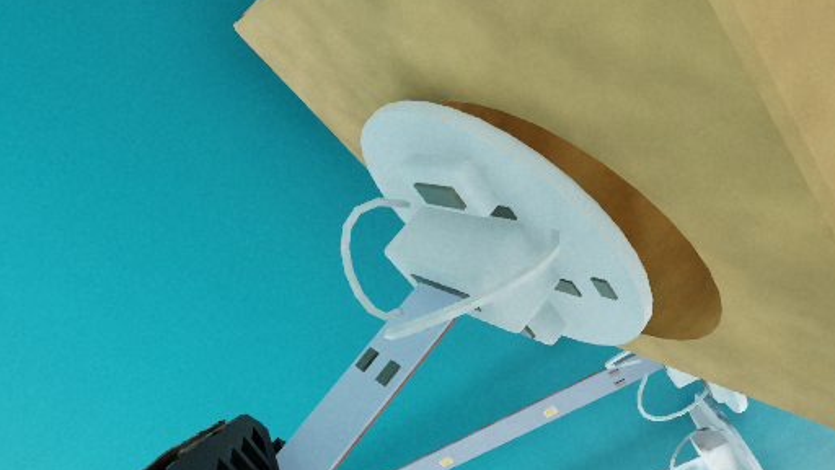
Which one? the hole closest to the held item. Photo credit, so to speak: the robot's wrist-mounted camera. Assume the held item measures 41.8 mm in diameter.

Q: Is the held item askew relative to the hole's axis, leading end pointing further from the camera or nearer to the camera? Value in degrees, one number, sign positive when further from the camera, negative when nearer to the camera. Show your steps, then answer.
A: If it were straight, the held item would be seen about 72° from end-on
It's seen about 68° from end-on
Its tail end leans 72 - 68 = 4° nearer to the camera, so its leading end points further from the camera
So: 4
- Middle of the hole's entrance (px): (548,229)
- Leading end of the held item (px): (498,224)
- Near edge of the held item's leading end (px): (545,154)
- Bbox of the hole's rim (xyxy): [413, 101, 720, 340]
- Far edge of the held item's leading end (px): (470,266)
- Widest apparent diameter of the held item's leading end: 341 px
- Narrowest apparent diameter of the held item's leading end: 134 px
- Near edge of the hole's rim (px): (608,167)
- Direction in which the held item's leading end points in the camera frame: [0.64, -0.75, 0.19]
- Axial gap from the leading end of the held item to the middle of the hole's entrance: 3.3 mm
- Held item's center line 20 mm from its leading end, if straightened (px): (399,346)
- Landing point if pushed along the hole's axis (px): (513,205)
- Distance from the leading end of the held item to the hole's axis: 5.3 mm
